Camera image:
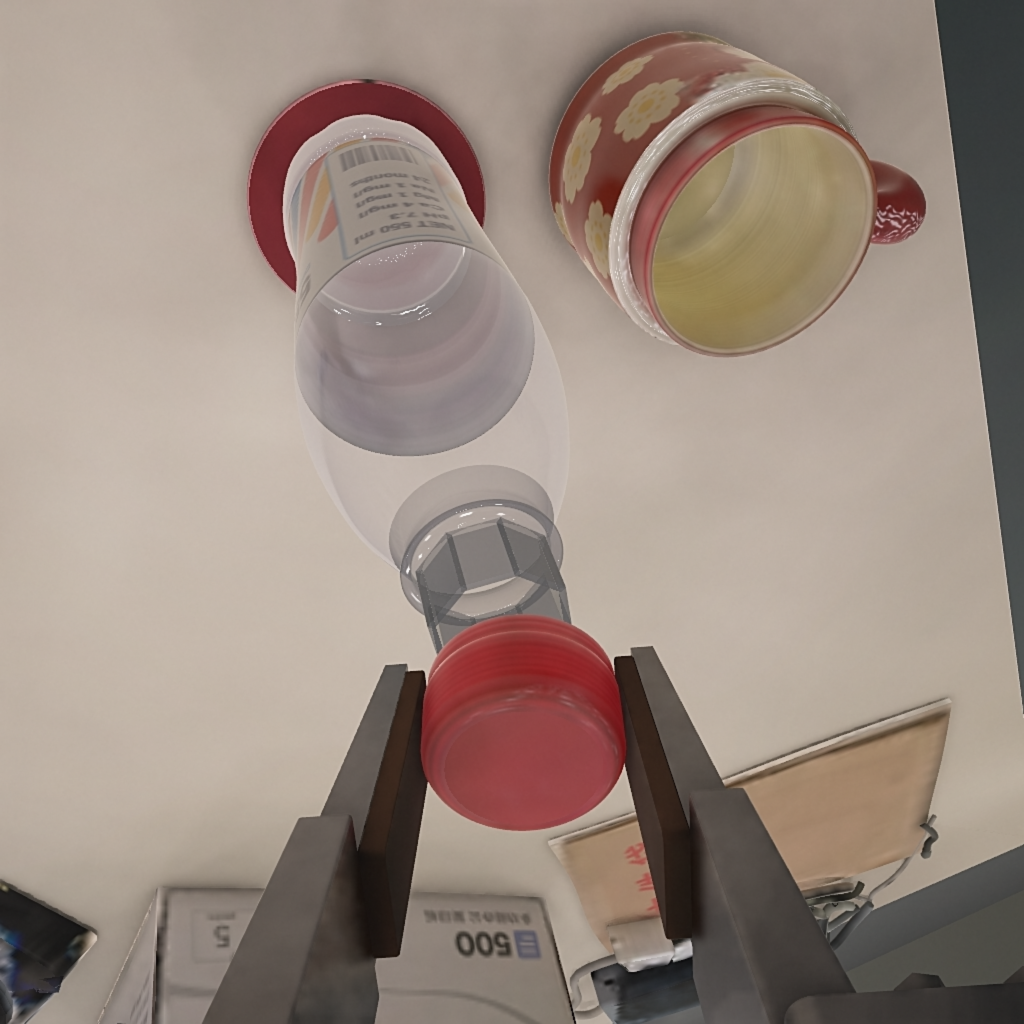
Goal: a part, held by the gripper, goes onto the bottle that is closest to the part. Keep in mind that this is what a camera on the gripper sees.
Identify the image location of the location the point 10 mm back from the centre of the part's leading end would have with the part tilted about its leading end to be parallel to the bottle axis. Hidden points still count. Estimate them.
(536, 736)
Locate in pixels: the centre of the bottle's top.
(502, 625)
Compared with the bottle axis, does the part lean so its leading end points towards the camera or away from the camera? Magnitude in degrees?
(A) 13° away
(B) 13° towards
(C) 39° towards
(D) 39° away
A
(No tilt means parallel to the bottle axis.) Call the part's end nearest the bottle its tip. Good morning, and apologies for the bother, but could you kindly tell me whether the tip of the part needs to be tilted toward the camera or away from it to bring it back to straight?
Toward
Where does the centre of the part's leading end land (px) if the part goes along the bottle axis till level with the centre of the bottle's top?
(505, 635)
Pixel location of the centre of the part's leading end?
(521, 687)
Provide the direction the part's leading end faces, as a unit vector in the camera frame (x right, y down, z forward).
[-0.01, -0.49, 0.87]
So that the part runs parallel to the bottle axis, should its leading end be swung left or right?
left
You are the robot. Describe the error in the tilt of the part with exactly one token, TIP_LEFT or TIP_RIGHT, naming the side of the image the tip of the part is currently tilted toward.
TIP_RIGHT
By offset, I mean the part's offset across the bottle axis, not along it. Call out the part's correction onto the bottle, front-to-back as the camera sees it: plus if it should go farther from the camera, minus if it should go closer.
-2.8 mm
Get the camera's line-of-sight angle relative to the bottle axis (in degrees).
49
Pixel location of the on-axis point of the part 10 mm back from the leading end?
(523, 730)
